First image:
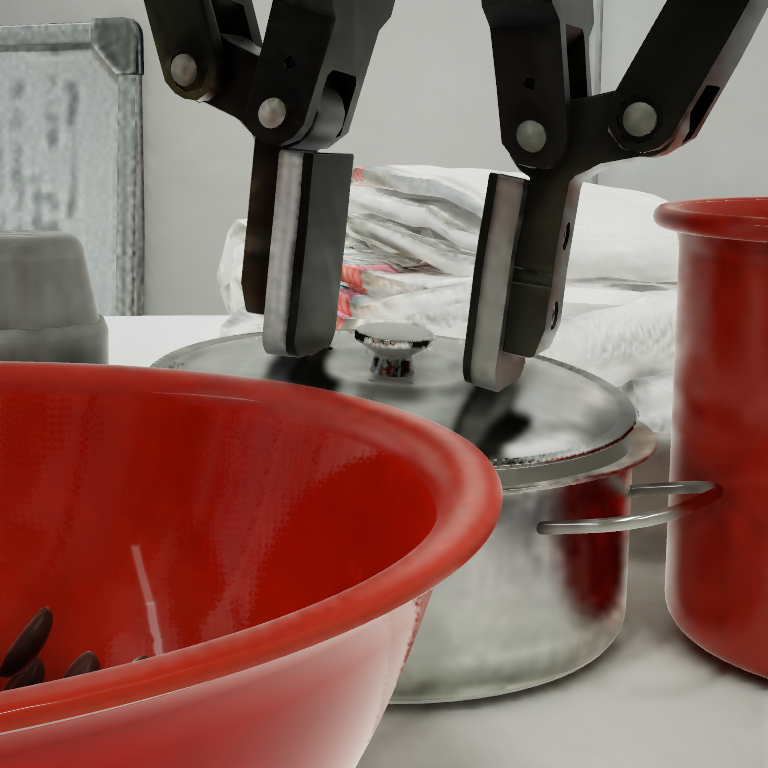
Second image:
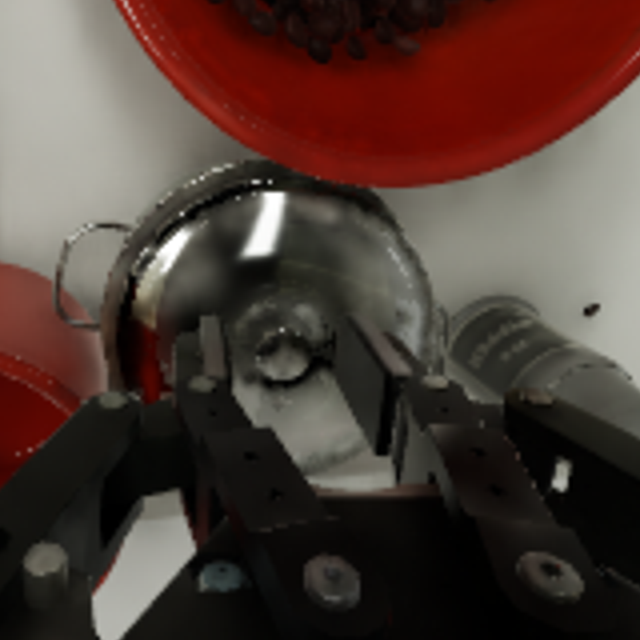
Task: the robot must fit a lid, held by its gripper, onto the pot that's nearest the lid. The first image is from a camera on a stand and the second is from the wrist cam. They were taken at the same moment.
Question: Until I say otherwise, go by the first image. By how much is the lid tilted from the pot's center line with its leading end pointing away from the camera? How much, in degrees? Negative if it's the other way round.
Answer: 5

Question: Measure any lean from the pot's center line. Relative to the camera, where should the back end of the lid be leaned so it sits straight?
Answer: Away from the camera

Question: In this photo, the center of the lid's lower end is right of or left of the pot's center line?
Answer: left

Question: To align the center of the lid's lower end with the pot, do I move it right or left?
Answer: right

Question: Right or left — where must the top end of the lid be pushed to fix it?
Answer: It must be pushed to the left.

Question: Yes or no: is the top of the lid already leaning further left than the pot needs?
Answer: no

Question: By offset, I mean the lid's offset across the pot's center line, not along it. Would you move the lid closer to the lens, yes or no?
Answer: Yes
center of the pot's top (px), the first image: (394, 431)
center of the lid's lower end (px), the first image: (390, 391)
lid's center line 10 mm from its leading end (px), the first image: (394, 340)
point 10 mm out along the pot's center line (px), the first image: (394, 379)
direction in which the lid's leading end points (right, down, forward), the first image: [-0.07, 0.96, 0.27]
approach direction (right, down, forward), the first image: [0.00, 0.98, 0.18]
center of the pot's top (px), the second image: (265, 323)
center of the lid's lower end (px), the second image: (276, 339)
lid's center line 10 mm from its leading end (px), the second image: (283, 352)
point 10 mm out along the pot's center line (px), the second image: (274, 337)
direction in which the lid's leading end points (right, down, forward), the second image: [-0.04, -0.27, 0.96]
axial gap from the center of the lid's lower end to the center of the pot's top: 0.7 cm
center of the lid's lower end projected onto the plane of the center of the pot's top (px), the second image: (270, 329)
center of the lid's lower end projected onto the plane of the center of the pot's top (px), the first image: (390, 428)
